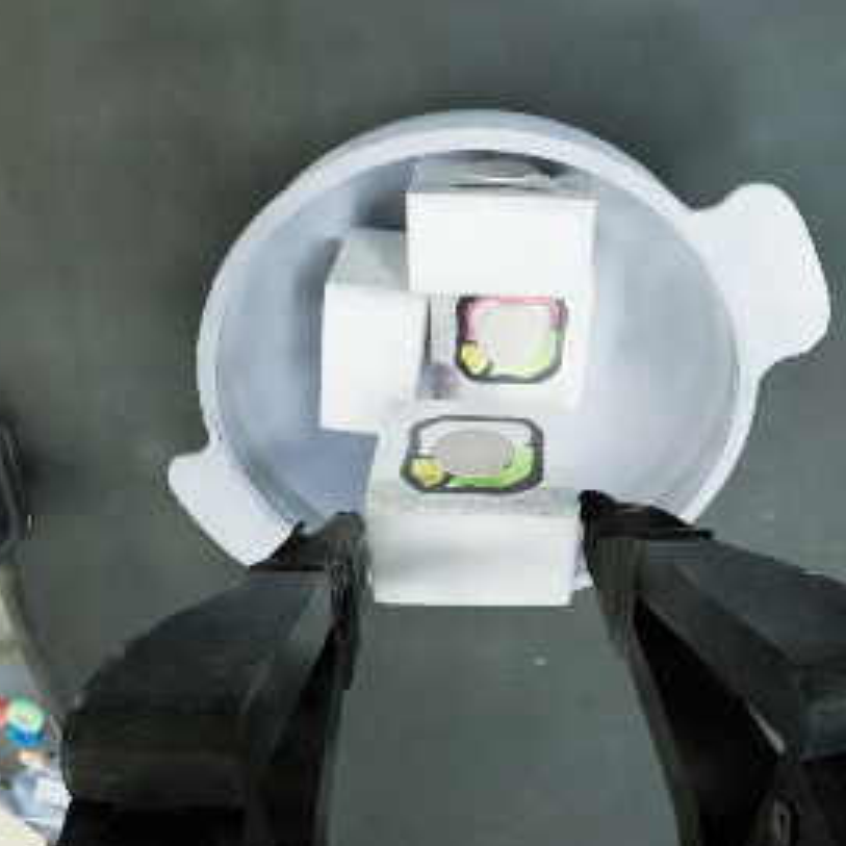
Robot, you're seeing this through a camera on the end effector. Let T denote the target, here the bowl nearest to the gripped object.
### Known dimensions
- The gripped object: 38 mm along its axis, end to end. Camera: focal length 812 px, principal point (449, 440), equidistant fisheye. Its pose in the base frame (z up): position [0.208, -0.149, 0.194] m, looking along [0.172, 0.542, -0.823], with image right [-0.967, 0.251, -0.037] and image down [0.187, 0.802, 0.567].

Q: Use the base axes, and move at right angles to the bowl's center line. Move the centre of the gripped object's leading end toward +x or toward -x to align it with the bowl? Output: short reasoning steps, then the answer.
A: Move to the right ≈ 0.4 mm, along [-0.97, 0.25, 0.00]
Move away from the viewer ≈ -7.9 mm, along [0.25, 0.97, 0.00]
x: 0.4 × -0.97 + -7.9 × 0.25 = -2.4 mm
=> -x
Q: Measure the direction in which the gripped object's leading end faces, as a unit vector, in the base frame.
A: [0.00, 0.01, -1.00]
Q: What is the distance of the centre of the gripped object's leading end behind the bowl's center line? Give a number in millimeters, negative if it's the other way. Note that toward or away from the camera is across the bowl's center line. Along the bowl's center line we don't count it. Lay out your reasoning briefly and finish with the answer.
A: Leading end at (475, 443), bowl at (478, 407)
Gap along the axis ≈ 1.6 mm
Pushed straight in, it lands at (475, 438)
Its miss has a component of 31.2 px away from the viewer
Scale that way ≈ 3.94 px/mm
Offset = 31.2 / 3.94 = 7.9 mm
=> 7.9
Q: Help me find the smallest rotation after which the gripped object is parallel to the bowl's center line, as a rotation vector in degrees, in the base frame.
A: [-1, 0, 0]
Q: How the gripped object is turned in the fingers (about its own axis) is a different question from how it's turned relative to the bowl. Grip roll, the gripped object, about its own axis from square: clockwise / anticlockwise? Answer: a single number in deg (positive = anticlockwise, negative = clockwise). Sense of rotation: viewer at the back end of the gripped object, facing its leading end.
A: 0
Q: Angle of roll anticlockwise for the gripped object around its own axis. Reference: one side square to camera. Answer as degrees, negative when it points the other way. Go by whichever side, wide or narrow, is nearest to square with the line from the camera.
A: 2
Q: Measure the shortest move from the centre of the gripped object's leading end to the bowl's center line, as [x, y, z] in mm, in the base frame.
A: [-2.3, -7.6, 0.0]
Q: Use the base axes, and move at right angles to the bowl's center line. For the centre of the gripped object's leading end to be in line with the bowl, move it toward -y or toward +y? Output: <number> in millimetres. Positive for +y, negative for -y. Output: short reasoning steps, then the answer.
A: Move to the right ≈ 0.4 mm, along [-0.97, 0.25, 0.00]
Move away from the viewer ≈ -7.9 mm, along [0.25, 0.97, 0.00]
y: 0.4 × 0.25 + -7.9 × 0.97 = -7.6 mm
=> -7.6
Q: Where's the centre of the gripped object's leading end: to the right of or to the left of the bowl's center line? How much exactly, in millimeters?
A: Left, 0.4 mm
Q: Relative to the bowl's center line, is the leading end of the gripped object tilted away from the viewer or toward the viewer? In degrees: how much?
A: Away, 1°
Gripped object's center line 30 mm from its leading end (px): (472, 534)
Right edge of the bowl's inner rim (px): (735, 412)
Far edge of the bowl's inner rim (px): (474, 596)
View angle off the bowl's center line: 32°
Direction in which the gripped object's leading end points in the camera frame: [0.04, -0.56, 0.83]
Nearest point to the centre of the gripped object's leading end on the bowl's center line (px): (477, 411)
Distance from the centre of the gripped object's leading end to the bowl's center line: 7.9 mm
